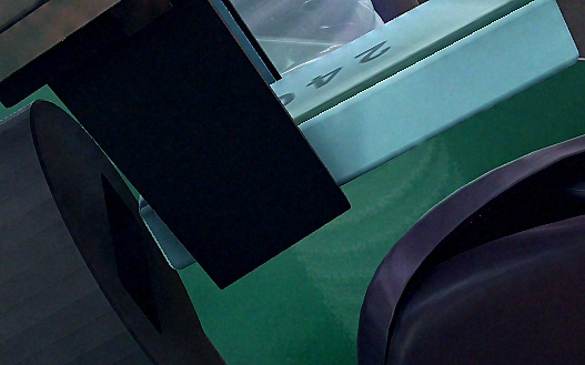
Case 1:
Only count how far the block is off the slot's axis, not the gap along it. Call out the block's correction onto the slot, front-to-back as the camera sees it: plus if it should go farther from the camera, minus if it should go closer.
-5 mm

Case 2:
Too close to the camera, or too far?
Too far.

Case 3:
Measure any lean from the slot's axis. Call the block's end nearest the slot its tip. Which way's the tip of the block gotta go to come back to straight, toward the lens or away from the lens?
Away

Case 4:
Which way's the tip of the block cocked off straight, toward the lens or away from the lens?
Toward

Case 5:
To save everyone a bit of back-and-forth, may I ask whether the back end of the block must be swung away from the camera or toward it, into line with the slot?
Toward

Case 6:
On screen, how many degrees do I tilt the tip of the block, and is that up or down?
2°, down

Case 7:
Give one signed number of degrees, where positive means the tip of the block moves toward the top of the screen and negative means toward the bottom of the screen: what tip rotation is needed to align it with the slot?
-2

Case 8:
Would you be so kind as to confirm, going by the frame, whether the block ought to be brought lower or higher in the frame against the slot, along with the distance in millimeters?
Lower, 4 mm
